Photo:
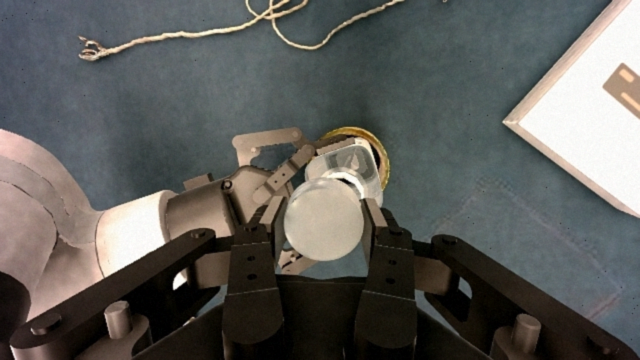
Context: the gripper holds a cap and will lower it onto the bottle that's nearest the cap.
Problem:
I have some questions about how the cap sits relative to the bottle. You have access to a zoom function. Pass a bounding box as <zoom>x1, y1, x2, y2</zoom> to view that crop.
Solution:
<zoom>260, 150, 400, 290</zoom>
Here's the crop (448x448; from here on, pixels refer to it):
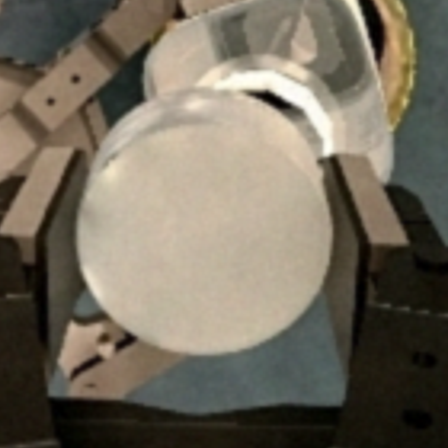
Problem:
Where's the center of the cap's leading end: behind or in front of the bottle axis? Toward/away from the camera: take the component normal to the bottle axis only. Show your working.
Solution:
Leading end at (204, 199), bottle at (252, 161)
Gap along the axis ≈ 41.0 mm
Pushed straight on, it lands at (230, 140)
Its miss has a component of 11.6 px toward the viewer
Scale that way ≈ 4.46 px/mm
Offset = 11.6 / 4.46 = 2.6 mm
Final answer: In front
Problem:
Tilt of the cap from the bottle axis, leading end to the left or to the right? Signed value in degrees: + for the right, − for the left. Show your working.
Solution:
Leading end at (204, 199)
10 mm back along its center line: (203, 223)
If it were straight, that would be at (196, 218)
The difference has a component of 8.5 px to the right
At about 6.15 px/mm, that's 8.5 / 6.15 = 1.4 mm
Its back end leans asin(1.4 / 10) = 8° that way, so its leading end points to the left
Final answer: -8
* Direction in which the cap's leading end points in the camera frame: [0.03, -0.28, 0.96]
